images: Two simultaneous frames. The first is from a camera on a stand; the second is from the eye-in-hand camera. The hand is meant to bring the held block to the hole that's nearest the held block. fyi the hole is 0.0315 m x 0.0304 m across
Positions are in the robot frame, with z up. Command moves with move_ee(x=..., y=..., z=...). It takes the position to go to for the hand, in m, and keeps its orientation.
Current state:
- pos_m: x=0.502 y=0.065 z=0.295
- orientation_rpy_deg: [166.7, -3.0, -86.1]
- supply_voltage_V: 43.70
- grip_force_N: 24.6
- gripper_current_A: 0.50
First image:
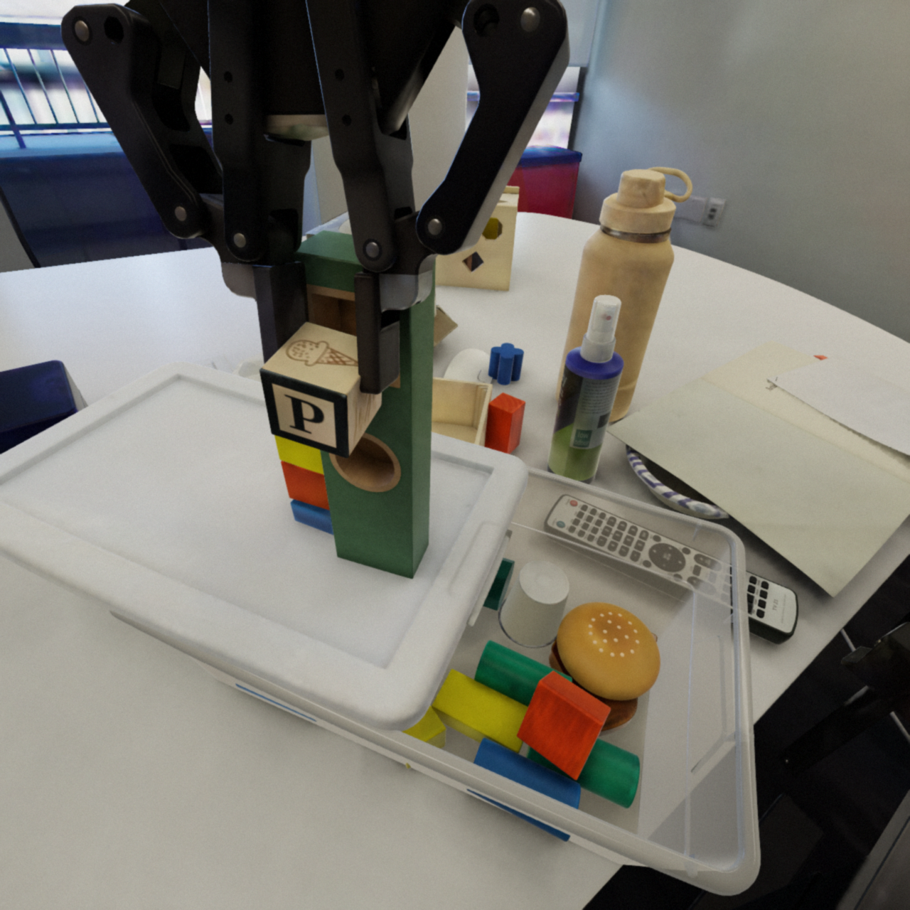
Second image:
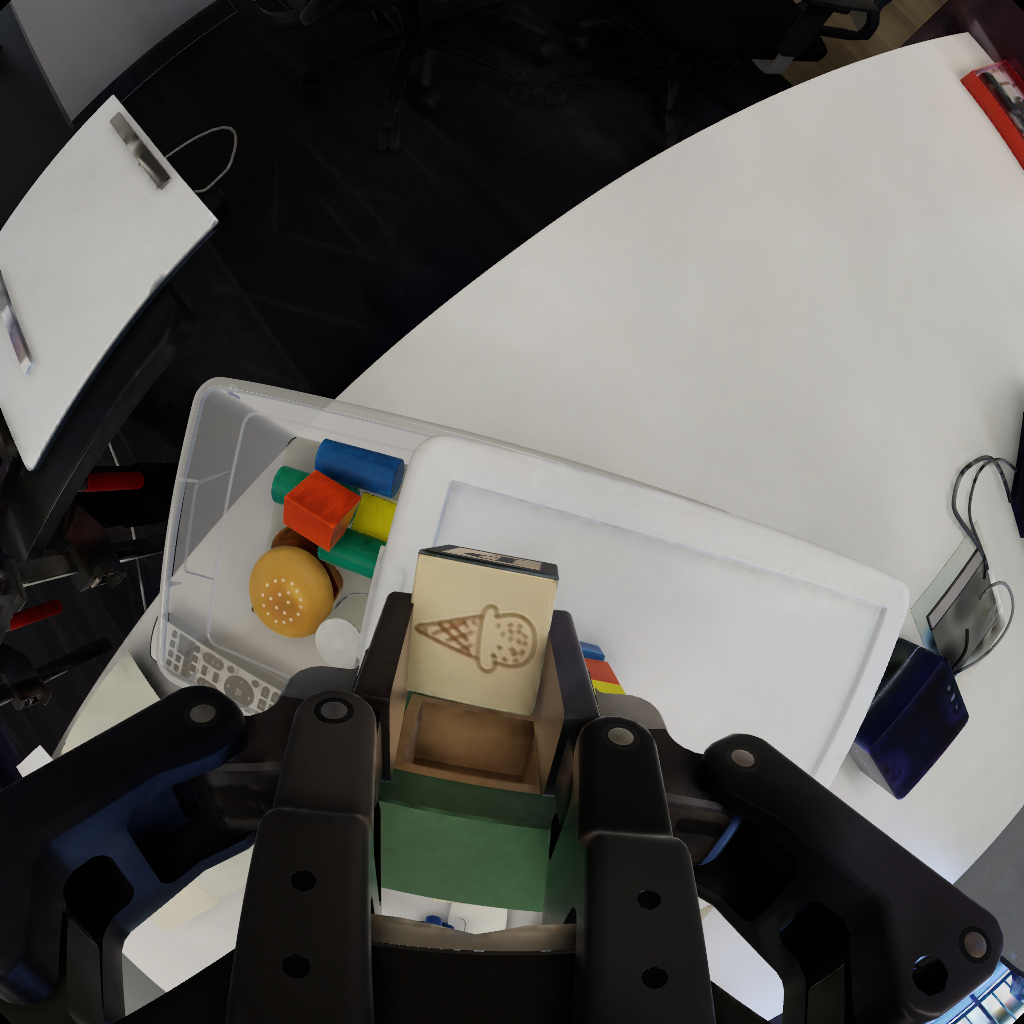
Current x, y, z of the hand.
x=0.502 y=0.065 z=0.295
